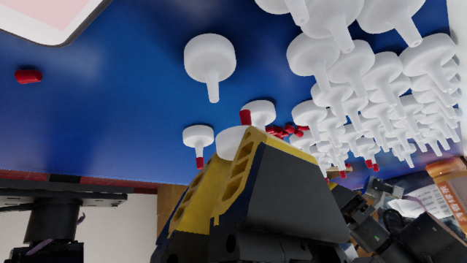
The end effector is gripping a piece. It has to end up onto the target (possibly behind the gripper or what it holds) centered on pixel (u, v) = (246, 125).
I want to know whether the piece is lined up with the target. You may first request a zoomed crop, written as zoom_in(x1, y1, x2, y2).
zoom_in(210, 90, 310, 190)
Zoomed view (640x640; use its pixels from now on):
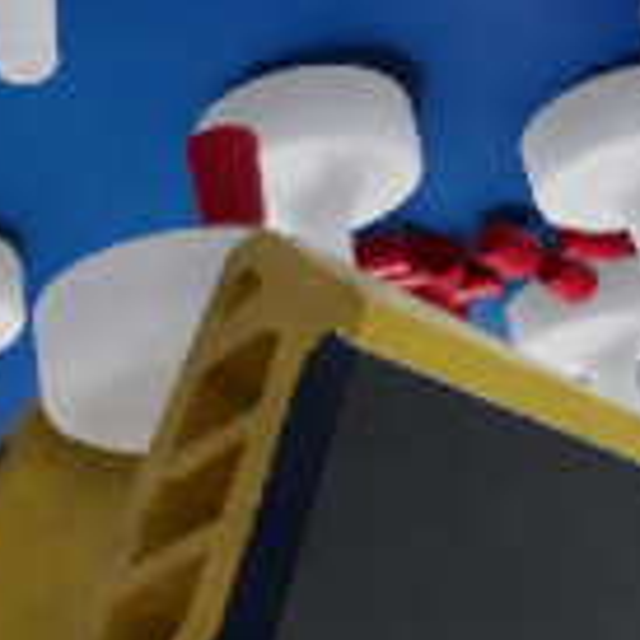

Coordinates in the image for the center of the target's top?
(235, 230)

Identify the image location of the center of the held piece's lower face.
(187, 299)

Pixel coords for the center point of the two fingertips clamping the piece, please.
(200, 321)

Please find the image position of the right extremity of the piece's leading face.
(341, 275)

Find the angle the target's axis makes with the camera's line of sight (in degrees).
63 degrees

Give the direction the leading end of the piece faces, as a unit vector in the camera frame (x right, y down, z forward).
[-0.12, -0.89, 0.44]

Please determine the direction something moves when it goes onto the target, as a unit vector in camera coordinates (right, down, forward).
[-0.12, -0.89, 0.44]

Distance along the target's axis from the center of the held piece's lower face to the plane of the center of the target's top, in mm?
7.1 mm

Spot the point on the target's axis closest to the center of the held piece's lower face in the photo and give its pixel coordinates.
(245, 291)

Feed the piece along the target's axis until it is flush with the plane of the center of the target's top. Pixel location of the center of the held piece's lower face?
(178, 239)

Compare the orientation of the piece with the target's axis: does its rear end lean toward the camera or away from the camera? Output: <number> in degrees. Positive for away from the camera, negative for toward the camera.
0
